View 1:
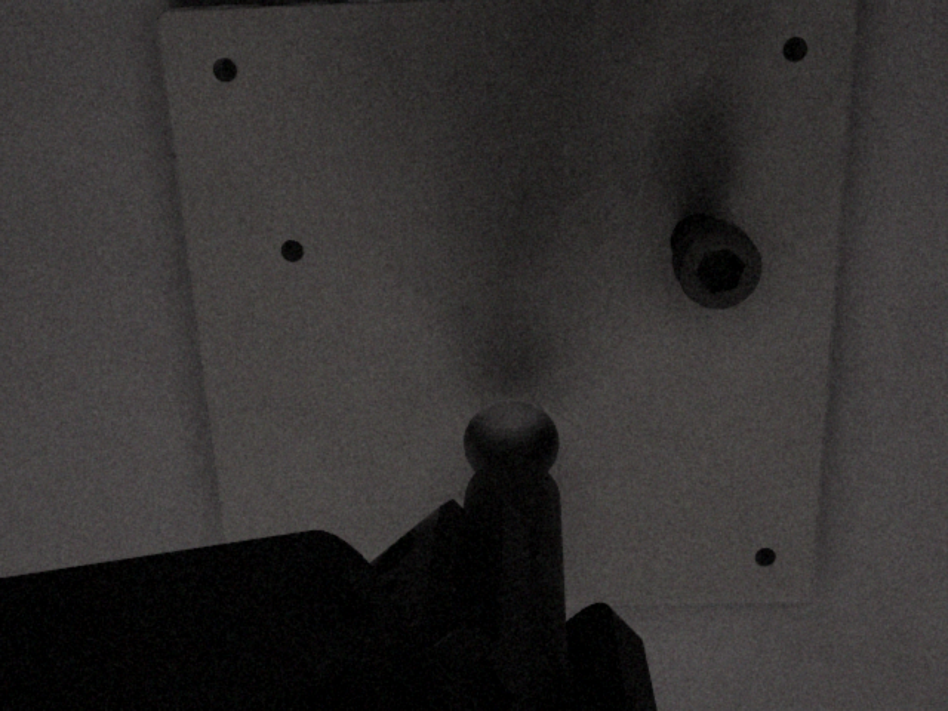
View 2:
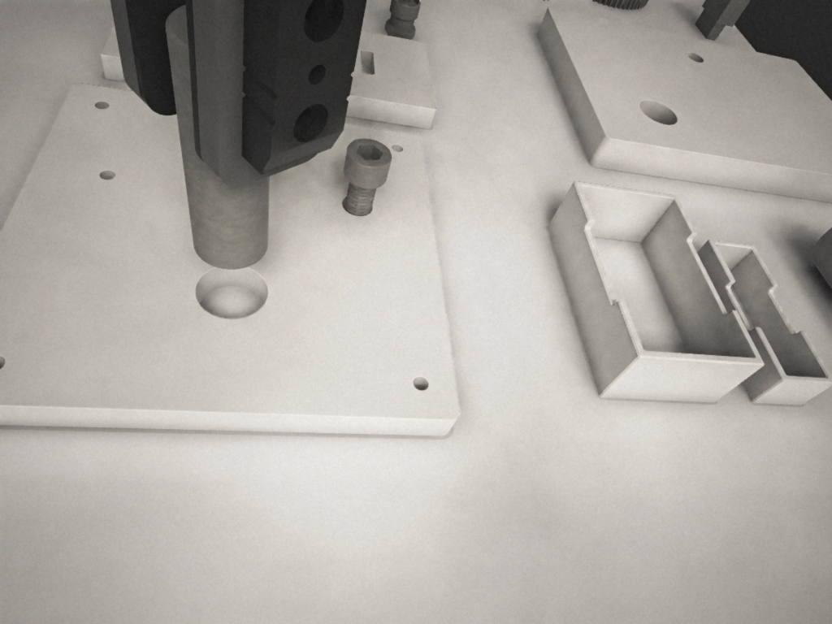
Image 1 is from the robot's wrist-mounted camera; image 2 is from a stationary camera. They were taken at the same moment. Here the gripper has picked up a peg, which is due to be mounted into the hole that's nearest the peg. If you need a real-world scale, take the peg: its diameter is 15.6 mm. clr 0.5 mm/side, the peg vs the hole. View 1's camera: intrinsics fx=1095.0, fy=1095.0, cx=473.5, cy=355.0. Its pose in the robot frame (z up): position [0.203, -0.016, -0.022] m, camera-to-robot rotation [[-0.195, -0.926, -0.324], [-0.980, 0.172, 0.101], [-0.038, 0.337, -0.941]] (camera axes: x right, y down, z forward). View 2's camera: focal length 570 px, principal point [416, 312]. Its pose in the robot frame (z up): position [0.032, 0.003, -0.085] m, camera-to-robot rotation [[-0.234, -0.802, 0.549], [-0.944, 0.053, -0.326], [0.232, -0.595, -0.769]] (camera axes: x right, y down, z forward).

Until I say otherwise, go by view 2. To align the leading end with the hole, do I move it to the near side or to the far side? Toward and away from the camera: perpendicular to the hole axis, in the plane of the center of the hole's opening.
Far side

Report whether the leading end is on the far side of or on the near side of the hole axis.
Near side

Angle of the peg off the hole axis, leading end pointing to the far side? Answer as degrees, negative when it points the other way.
0.8

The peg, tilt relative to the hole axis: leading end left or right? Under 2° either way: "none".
none
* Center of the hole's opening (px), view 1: [511, 443]
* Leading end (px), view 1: [512, 499]
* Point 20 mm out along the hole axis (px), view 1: [510, 495]
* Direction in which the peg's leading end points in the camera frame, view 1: [0.05, -0.35, 0.93]
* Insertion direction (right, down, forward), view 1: [0.04, -0.34, 0.94]
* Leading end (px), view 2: [231, 243]
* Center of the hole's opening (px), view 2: [232, 290]
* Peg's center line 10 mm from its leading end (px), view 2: [229, 210]
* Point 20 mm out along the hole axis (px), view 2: [230, 233]
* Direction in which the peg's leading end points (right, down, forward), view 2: [-0.22, 0.58, 0.78]
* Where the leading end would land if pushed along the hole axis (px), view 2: [232, 295]
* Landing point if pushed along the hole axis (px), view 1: [513, 451]

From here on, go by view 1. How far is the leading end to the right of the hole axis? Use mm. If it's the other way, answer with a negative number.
0.3

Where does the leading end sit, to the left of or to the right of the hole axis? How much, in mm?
Right, 0.3 mm
